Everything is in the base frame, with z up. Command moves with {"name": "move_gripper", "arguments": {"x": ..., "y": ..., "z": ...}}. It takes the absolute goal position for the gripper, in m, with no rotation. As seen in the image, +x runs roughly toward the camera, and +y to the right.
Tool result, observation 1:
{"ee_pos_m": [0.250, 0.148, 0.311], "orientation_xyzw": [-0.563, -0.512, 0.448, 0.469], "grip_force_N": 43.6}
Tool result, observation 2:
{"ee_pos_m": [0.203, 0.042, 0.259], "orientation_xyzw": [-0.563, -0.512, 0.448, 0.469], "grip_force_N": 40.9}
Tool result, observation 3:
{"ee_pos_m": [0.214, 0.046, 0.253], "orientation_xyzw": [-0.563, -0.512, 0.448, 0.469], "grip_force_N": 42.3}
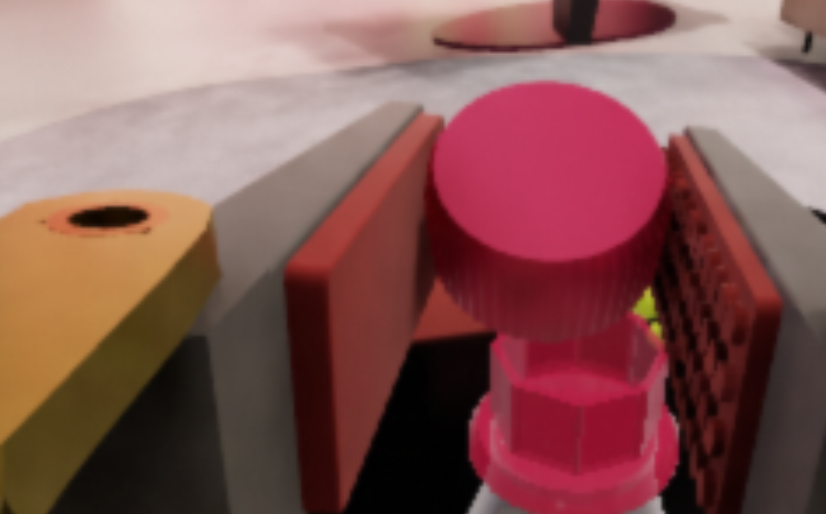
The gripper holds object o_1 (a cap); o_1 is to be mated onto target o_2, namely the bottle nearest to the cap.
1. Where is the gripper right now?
[0.214, 0.046, 0.253]

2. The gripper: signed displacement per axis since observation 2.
[0.011, 0.004, -0.006]
